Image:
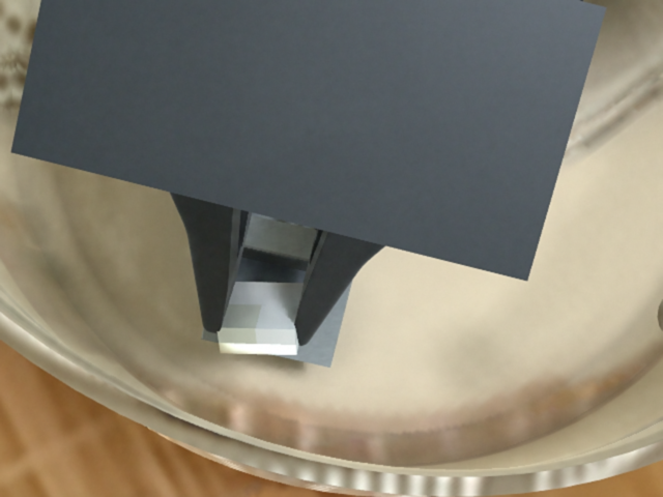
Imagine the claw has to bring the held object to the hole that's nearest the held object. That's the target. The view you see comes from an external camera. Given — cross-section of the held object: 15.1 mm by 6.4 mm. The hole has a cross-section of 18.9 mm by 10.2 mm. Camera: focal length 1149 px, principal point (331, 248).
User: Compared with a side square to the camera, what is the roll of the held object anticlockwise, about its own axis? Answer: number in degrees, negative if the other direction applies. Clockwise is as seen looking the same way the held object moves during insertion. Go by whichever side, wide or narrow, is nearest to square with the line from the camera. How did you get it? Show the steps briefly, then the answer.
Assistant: Across its leading end, its midline runs from (232, 294) to (305, 295)
Square to the camera, that would run from (232, 285) to (304, 304)
So it's rolled about 17° anticlockwise
=> 17
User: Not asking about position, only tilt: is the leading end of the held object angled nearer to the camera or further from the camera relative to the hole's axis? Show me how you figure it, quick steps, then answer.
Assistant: If it were straight, the held object would be seen about 40° from end-on
It's seen about 38° from end-on
Its rear end leans 40 - 38 = 2° nearer to the camera, so its leading end points further from the camera
=> Further
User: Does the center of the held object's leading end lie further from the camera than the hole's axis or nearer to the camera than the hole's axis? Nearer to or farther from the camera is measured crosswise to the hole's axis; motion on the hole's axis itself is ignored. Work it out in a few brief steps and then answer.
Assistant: Leading end at (269, 294), hole at (279, 273)
Gap along the axis ≈ 17.5 mm
Pushed straight in, it lands at (282, 244)
Its miss has a component of 29.4 px nearer to the camera
Scale that way ≈ 3.61 px/mm
Offset = 29.4 / 3.61 = 8.1 mm
=> Nearer
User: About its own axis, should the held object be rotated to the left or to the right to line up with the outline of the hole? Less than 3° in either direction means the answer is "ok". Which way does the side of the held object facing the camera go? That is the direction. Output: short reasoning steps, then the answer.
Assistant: Across its leading end, its midline runs from (232, 294) to (305, 295)
Matched to the hole, that would run from (232, 287) to (305, 302)
So it's rolled about 14° to the left
=> Right
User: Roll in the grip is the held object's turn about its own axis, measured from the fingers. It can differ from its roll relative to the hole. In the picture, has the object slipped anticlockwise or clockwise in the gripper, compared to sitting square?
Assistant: anticlockwise
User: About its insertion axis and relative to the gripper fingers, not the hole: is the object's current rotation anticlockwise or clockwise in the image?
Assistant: anticlockwise
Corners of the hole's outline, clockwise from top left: (240, 246), (325, 265), (317, 300), (234, 281)
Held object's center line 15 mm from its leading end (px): (257, 341)
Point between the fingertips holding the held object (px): (259, 319)
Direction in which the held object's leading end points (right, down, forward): [0.11, -0.56, 0.82]
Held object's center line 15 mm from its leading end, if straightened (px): (256, 343)
